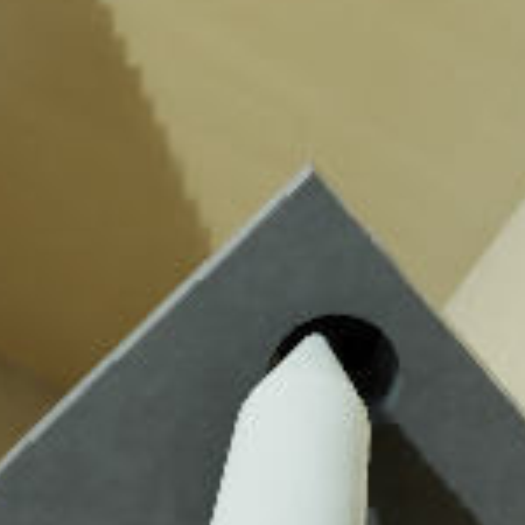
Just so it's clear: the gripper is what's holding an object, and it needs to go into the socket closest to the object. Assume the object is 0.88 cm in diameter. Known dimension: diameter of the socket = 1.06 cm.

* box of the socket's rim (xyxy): [265, 314, 401, 447]
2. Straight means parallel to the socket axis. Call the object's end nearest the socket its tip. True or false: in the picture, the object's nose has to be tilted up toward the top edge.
False
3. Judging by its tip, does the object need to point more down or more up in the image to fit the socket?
down
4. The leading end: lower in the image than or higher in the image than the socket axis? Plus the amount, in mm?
3.2 mm higher
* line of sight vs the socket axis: 10 deg
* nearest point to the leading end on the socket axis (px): (333, 385)
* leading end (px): (315, 343)
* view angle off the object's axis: 20 deg
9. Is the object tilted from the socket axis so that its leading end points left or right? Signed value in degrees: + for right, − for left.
2
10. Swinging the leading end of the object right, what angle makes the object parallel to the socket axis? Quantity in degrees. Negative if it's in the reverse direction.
-2
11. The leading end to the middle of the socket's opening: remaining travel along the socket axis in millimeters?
Can't tell exactly when looking along the axis: about 0 to 9 mm. A side view would help.
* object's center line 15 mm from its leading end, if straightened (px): (317, 377)
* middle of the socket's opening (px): (332, 382)
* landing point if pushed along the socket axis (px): (315, 340)
